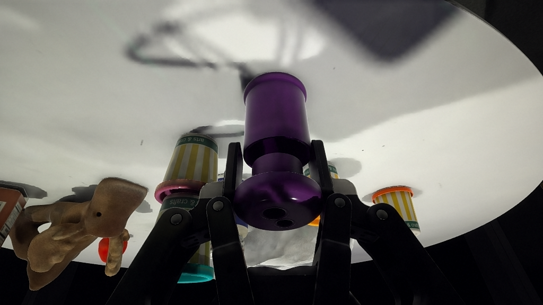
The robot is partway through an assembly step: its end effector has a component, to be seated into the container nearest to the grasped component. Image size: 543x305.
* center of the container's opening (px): (277, 157)
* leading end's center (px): (277, 168)
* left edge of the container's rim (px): (245, 158)
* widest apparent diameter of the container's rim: 64 px
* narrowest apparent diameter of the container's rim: 34 px
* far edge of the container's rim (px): (278, 172)
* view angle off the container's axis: 57°
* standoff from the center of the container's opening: 11.0 mm
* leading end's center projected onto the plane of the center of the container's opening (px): (276, 152)
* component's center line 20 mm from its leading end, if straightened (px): (278, 201)

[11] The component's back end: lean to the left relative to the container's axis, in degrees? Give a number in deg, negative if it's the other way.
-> 0

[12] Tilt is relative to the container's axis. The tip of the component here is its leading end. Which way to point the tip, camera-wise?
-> Toward the camera.

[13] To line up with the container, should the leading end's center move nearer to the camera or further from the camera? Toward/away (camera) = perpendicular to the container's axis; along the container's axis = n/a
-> further
